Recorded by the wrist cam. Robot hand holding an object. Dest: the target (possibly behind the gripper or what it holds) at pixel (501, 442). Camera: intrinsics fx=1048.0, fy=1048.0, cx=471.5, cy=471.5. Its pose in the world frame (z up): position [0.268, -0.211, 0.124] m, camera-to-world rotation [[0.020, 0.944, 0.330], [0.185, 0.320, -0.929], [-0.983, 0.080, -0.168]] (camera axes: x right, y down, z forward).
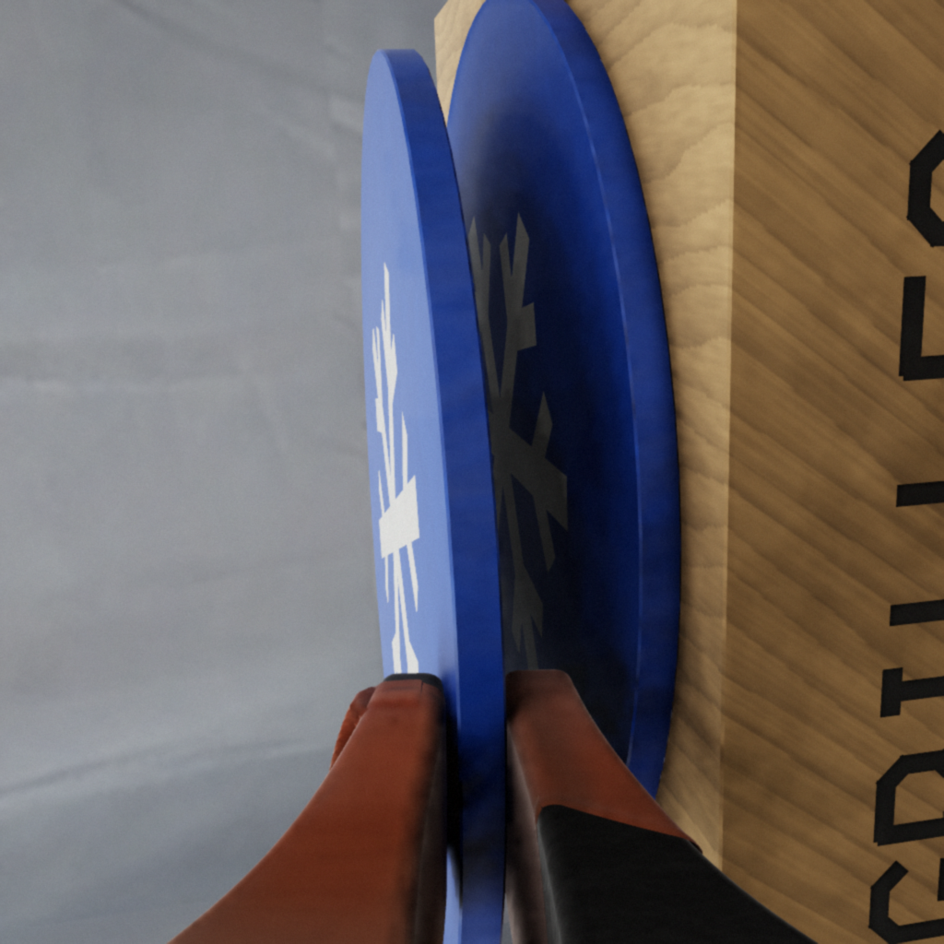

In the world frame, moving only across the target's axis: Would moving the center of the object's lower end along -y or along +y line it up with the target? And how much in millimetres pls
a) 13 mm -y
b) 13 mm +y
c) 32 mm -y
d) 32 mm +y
a
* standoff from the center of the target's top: 16 mm
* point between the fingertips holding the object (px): (476, 744)
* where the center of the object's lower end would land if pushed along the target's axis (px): (518, 516)
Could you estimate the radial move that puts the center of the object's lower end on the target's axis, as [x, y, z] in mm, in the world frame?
[-9.2, -13.3, 0.0]
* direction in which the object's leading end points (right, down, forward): [0.99, -0.06, 0.15]
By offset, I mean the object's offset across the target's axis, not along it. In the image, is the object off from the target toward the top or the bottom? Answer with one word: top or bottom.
bottom
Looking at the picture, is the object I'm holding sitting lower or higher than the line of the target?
lower
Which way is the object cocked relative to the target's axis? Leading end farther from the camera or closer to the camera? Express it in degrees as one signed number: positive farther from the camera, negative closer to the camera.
-1
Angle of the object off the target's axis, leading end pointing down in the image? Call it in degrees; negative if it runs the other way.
1
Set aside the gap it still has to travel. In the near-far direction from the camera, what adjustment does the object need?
Move it farther from the camera.
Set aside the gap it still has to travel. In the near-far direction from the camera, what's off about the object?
It's too near the camera.
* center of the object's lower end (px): (423, 524)
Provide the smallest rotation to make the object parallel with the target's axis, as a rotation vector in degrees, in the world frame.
[-2, 1, 0]
